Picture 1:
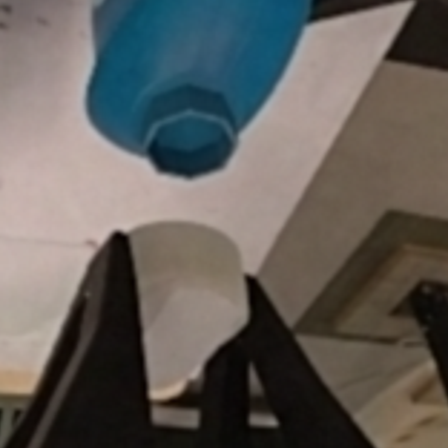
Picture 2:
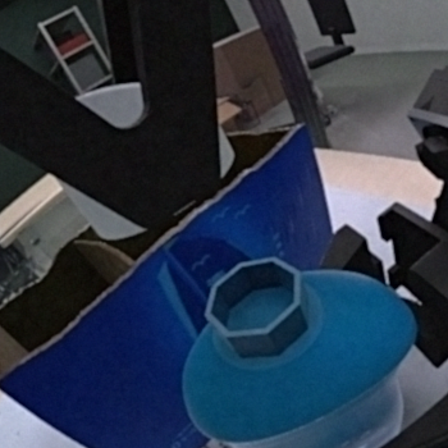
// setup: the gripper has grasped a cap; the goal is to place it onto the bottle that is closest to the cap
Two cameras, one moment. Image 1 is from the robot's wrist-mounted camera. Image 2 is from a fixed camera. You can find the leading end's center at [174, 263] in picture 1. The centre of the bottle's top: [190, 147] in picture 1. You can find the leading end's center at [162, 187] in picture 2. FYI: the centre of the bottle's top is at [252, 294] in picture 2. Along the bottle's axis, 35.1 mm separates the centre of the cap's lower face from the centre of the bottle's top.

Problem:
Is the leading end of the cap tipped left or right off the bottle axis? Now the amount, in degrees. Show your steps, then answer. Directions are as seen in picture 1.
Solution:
Leading end at [174, 263]
20 mm back along its center line: [174, 341]
If it were straight, that would be at [178, 341]
The difference has a component of 4.7 px left
At about 4.75 px/mm, that's 4.7 / 4.75 = 1.0 mm
Its tail end leans asin(1.0 / 20) = 3° that way, so its leading end points right
So: Right, 3°
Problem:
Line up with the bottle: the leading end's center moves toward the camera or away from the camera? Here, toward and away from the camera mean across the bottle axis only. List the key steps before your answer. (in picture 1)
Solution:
Picture 1: leading end at [174, 263], bottle at [190, 147]
Picture 2: leading end at [162, 187], bottle at [252, 294]
Let g be the gap along the axis, d the offset away from picture 1's camera, and s the offset to the right in picture 1
s ≈ -6.3 mm
In picture 1 it looks 26.4 mm out along the axis: 0.7 g + 0.71 d + 0.02 s = 26.4
In picture 2 it looks 26.9 mm out along the axis: 0.71 g - 0.48 d - 0.52 s = 26.9
Solving: g = 35.1 mm, d = 2.7 mm
So: Toward
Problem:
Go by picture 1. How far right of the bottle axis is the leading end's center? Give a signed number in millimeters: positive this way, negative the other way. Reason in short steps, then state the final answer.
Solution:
Leading end at [174, 263], bottle at [190, 147]
Gap along the axis ≈ 35.1 mm
Pushed straight on, it lands at [167, 156]
Its miss has a component of 23.4 px left
Scale that way ≈ 3.7 px/mm
Offset = 23.4 / 3.7 = 6.3 mm
So: -6.3
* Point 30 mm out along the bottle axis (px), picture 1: [199, 236]
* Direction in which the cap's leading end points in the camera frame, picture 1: [0.00, -0.69, 0.72]
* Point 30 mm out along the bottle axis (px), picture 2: [203, 198]
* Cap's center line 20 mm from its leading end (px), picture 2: [110, 102]
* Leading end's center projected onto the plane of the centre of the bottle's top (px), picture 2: [227, 298]
